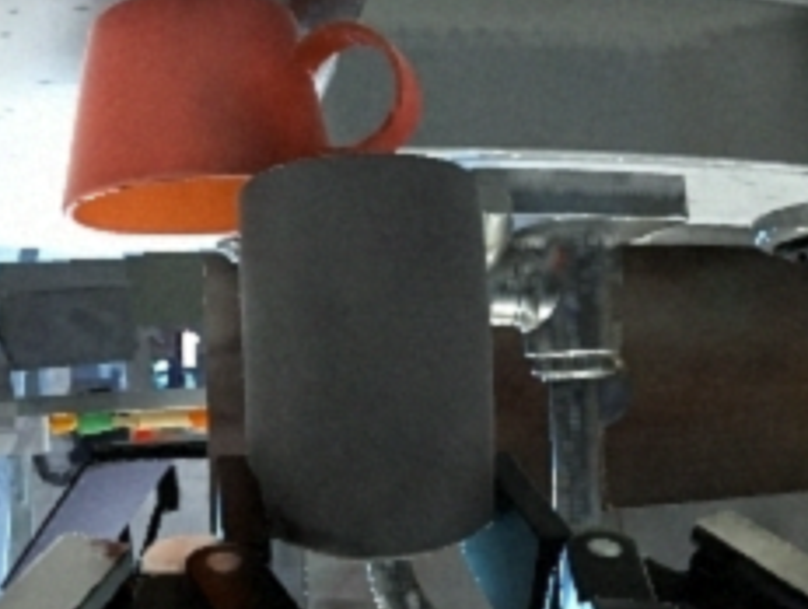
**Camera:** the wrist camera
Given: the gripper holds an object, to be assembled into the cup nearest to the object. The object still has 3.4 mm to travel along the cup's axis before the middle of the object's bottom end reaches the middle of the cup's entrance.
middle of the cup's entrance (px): (202, 211)
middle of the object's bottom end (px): (358, 189)
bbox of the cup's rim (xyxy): [72, 179, 332, 235]
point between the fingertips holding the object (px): (361, 491)
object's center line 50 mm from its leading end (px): (372, 473)
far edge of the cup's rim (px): (212, 234)
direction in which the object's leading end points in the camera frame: [-0.03, -1.00, 0.03]
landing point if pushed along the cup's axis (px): (357, 170)
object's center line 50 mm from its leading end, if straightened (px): (374, 473)

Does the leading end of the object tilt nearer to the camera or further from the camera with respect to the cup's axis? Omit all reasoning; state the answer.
further

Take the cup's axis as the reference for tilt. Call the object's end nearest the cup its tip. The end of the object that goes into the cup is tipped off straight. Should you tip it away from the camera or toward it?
toward

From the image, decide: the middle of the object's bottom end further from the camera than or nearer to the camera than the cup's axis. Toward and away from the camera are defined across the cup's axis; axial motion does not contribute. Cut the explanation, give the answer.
nearer
